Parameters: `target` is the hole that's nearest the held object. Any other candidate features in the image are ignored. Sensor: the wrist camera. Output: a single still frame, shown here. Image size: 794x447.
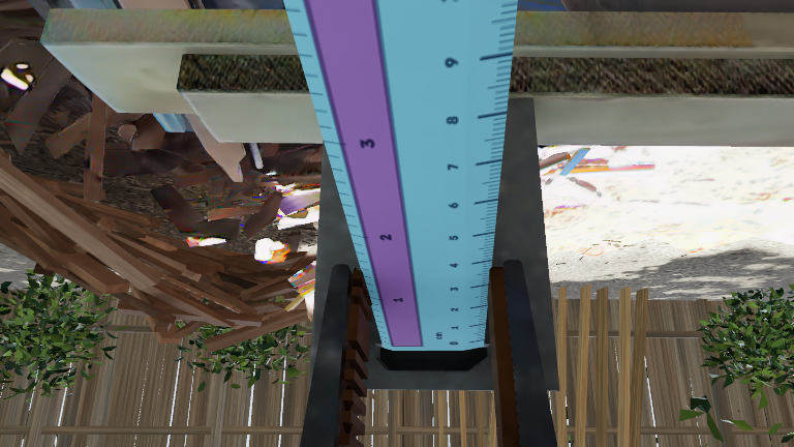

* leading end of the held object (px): (433, 347)
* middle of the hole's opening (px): (432, 357)
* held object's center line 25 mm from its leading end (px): (429, 306)
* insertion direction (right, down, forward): [0.08, 0.30, 0.95]
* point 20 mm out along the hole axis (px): (432, 353)
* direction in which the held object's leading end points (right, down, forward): [0.10, 0.61, 0.78]
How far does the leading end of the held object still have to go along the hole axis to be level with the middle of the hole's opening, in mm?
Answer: Can't tell exactly from nearly end-on: roughly 0 to 10 mm. A side view would help.
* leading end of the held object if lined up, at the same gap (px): (432, 356)
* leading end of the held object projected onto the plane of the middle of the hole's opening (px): (433, 348)
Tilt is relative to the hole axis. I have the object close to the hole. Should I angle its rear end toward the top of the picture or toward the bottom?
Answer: Bottom
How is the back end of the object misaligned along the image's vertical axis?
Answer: Tilted up
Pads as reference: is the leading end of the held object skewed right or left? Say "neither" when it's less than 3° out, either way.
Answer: neither
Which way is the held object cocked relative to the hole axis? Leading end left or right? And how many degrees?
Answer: right, 1.3°
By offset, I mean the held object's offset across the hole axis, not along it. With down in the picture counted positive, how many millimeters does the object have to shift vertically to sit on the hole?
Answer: 2.5 mm
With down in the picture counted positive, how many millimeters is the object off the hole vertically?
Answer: -2.5 mm
